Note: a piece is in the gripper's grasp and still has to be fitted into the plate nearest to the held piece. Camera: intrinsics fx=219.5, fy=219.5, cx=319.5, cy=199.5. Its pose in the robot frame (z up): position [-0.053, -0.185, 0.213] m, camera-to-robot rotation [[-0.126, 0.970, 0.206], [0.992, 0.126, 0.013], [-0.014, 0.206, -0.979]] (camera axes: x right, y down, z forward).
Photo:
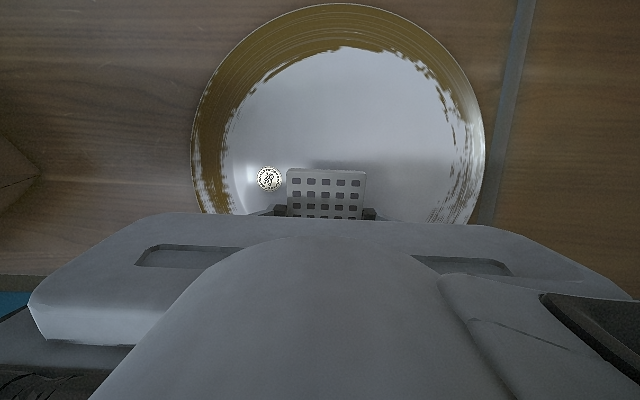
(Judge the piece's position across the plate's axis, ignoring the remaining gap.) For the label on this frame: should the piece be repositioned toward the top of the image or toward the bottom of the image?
Top
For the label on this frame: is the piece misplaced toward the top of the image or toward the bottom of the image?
Bottom
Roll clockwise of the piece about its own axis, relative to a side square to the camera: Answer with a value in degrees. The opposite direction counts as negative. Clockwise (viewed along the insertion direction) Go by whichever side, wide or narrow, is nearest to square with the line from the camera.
1
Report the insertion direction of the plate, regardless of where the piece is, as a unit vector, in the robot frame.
[0.00, 0.00, -1.00]
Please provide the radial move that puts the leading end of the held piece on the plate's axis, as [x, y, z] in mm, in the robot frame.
[-34.2, 6.3, 0.0]
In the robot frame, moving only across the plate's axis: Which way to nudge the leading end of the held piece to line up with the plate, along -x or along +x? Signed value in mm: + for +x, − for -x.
-34.2
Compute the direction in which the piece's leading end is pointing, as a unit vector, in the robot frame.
[-0.23, -0.01, -0.97]
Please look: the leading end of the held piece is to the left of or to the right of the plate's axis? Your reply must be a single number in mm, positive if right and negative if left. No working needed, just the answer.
-10.6
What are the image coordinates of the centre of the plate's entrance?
(336, 173)
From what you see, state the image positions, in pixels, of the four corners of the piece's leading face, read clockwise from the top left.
(288, 167), (364, 170), (354, 256), (290, 253)
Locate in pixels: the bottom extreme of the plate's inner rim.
(334, 300)
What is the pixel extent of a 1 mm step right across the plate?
1.1
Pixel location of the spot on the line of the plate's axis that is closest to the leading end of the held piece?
(337, 175)
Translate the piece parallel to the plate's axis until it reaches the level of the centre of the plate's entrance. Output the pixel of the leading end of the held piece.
(324, 209)
